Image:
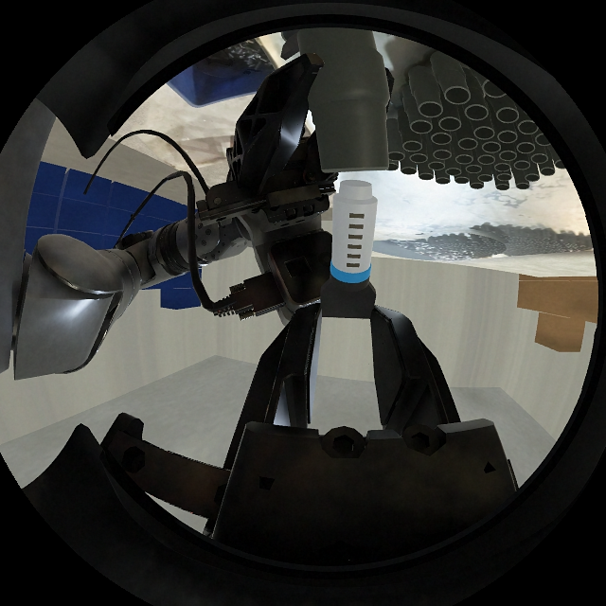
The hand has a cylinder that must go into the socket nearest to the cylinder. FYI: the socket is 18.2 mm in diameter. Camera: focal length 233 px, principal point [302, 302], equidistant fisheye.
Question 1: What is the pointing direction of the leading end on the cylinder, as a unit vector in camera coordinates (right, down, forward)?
[-0.05, -0.74, -0.67]

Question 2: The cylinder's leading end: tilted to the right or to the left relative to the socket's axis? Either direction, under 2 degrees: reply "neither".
right

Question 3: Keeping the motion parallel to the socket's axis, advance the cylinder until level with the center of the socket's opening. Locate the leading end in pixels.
[354, 170]

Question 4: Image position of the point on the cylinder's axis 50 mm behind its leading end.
[347, 301]

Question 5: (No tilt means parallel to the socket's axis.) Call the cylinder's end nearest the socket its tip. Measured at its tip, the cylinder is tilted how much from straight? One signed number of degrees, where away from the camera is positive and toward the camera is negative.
-8°

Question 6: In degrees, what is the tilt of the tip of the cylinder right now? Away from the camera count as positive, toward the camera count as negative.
-8°

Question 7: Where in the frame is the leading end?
[356, 183]

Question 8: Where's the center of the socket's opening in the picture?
[355, 170]

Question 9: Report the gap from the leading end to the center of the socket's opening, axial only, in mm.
4 mm
